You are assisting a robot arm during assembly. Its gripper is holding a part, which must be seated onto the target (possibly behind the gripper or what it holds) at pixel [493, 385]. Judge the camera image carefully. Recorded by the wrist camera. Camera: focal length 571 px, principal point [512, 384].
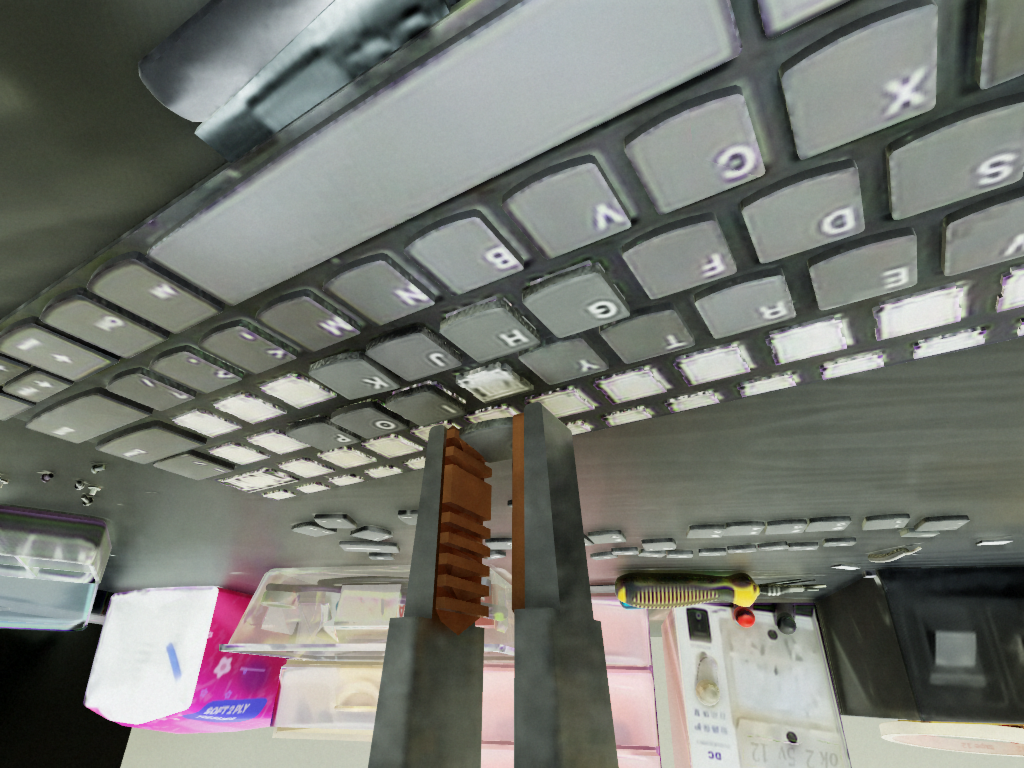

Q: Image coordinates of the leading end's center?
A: [502, 436]
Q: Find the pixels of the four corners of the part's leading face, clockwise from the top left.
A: [454, 427], [517, 413], [548, 444], [488, 455]
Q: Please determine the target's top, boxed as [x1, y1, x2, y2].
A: [452, 365, 533, 403]
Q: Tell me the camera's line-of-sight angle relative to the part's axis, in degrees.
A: 63°
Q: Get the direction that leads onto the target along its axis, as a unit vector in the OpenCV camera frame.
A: [0.02, -0.88, 0.48]
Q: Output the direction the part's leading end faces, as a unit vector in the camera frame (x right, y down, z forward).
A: [0.04, -0.84, 0.54]
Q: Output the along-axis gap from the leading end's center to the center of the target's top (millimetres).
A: 12.8 mm
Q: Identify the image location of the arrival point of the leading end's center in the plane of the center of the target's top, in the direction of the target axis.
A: [503, 385]
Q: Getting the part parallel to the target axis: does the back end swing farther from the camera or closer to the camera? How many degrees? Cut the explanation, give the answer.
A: farther, 4°
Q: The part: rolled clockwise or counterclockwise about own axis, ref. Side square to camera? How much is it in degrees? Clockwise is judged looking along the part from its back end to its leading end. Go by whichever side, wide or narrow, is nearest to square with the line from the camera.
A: counterclockwise, 30°
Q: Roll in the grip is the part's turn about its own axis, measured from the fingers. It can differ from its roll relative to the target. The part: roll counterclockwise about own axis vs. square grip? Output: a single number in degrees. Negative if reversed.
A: -1
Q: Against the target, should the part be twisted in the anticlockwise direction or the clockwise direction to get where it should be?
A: anticlockwise
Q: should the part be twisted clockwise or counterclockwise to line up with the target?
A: counterclockwise
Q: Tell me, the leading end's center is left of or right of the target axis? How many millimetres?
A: right, 2.4 mm
